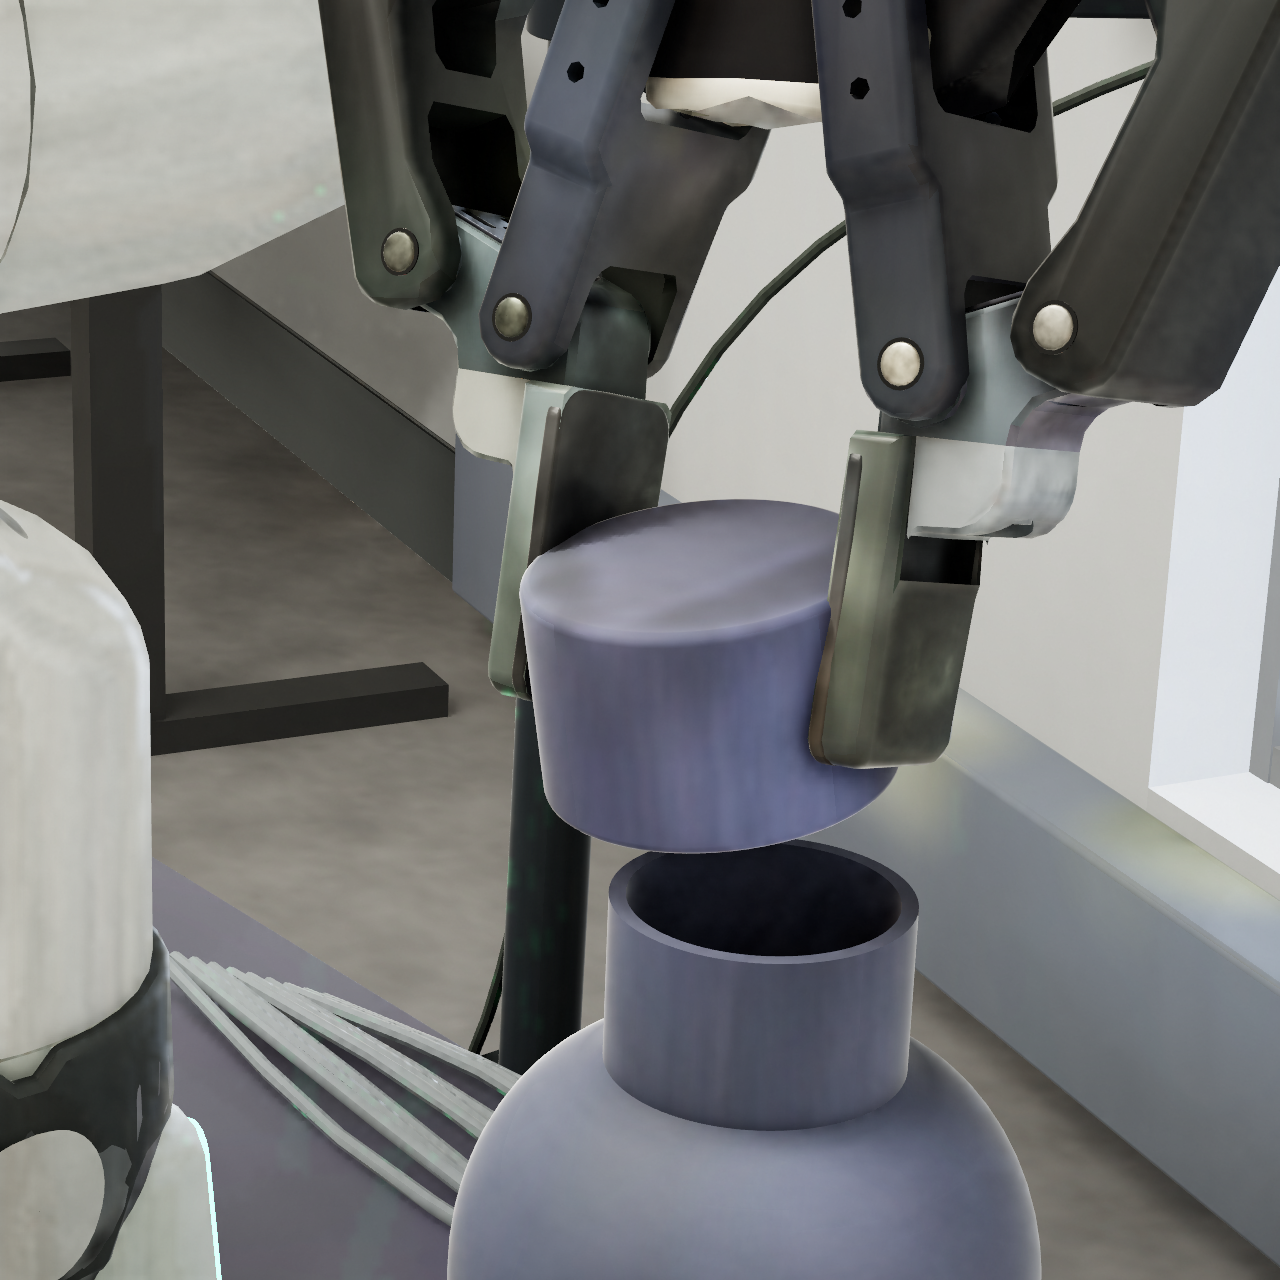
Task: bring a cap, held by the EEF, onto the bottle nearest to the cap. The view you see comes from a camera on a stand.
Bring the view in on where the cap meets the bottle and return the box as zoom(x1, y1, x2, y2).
zoom(380, 380, 1090, 1090)
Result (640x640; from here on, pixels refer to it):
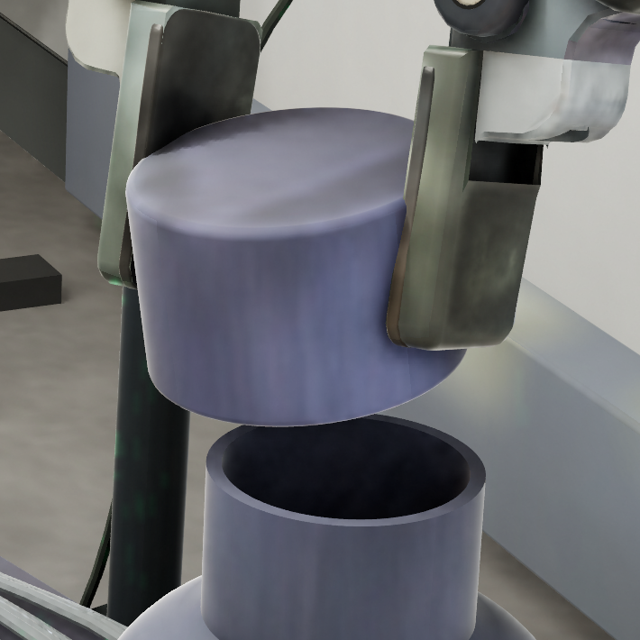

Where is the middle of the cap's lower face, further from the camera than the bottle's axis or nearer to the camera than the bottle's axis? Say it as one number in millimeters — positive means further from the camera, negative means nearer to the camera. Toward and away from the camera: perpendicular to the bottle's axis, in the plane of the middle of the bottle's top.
8.6

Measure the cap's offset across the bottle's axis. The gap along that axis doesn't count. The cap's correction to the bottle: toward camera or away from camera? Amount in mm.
Toward camera, 8.6 mm.

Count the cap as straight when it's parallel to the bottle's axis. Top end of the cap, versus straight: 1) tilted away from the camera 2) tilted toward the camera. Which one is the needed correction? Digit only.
1

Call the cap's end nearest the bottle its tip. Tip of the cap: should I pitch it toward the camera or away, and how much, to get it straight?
Toward, 4°

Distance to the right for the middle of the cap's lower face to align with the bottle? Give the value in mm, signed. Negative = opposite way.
5.6
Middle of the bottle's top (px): [345, 466]
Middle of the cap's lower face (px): [308, 356]
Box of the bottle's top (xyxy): [205, 410, 485, 526]
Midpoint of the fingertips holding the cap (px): [300, 323]
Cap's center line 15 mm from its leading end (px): [297, 252]
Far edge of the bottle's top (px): [347, 410]
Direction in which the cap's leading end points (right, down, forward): [0.10, 0.91, 0.39]
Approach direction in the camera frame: [-0.04, 0.94, 0.34]
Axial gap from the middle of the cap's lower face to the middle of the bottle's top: 11.7 mm
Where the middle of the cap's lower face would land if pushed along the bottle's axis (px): [304, 437]
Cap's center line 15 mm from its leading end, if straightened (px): [313, 249]
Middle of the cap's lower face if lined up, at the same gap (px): [350, 383]
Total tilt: 9 degrees
